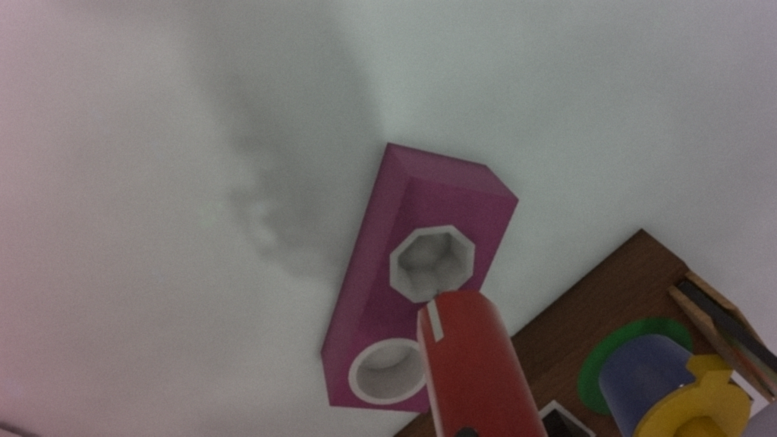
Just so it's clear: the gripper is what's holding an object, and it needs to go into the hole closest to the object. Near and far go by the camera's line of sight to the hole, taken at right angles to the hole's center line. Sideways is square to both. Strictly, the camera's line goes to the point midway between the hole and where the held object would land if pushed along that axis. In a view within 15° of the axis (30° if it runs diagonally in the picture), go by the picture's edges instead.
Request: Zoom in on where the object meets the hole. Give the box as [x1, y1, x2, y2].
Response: [340, 147, 630, 437]
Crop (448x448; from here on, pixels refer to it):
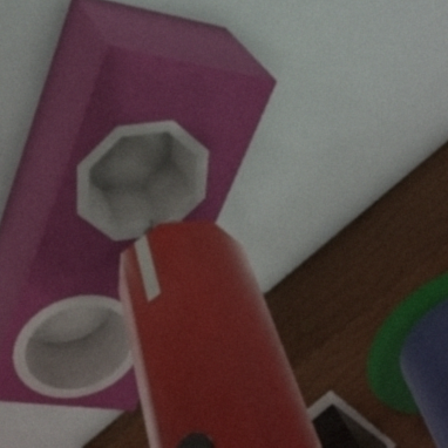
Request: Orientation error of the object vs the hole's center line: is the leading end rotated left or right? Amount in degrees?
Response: 8.1° right
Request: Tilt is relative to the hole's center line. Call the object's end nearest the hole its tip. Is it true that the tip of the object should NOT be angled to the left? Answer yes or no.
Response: no
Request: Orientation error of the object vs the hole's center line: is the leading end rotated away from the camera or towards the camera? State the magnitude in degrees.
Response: 2.4° towards
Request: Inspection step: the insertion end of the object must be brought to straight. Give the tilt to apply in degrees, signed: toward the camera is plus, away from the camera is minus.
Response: -2.4°
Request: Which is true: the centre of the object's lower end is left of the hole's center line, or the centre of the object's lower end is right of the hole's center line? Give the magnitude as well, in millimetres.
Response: 0.1 mm right
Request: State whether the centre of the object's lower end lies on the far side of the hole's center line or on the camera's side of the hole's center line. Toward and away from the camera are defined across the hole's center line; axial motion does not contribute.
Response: far side
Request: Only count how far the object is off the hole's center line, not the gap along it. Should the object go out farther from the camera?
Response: No
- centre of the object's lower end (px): (170, 232)
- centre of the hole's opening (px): (143, 182)
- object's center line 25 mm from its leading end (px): (187, 294)
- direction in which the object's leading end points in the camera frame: [-0.10, -0.55, 0.83]
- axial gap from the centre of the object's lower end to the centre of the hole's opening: 23.6 mm
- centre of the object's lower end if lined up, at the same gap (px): (165, 225)
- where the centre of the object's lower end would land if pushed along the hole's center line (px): (147, 189)
